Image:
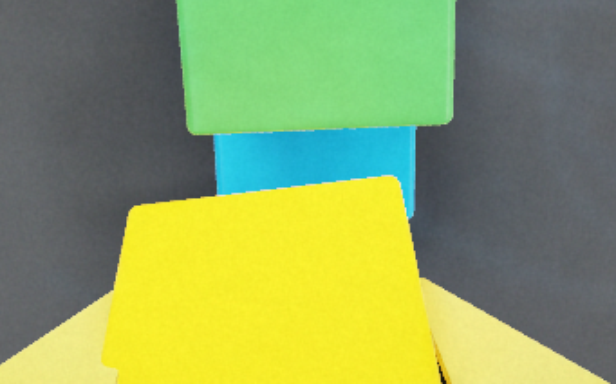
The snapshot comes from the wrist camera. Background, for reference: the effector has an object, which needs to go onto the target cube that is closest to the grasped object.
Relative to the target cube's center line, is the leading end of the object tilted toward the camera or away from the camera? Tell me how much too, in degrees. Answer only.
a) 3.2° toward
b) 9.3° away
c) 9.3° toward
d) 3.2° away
a

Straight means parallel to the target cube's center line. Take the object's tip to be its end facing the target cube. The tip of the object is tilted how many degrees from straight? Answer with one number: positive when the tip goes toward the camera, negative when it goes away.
+3.2°

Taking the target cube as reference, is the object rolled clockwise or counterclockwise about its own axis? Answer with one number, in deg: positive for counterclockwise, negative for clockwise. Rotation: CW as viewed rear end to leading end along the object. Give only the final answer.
7.0

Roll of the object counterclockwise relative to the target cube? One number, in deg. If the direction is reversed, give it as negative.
7.0

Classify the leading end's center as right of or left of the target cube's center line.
left

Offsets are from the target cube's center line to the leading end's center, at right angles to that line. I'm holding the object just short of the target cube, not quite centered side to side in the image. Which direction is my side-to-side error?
Leftward.

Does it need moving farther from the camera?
Yes.

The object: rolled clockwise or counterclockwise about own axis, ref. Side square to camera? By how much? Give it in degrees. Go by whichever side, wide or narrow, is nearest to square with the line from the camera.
7.6° counterclockwise

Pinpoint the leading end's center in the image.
(281, 291)

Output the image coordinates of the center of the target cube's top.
(315, 140)

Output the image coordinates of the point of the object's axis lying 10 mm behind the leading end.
(282, 358)

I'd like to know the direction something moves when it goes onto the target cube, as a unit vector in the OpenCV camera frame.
[0.01, -0.35, 0.94]

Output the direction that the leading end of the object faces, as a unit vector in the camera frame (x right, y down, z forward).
[0.03, -0.40, 0.92]

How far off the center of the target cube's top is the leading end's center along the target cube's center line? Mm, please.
33.6 mm

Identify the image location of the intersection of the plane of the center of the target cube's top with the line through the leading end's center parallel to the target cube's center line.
(273, 138)
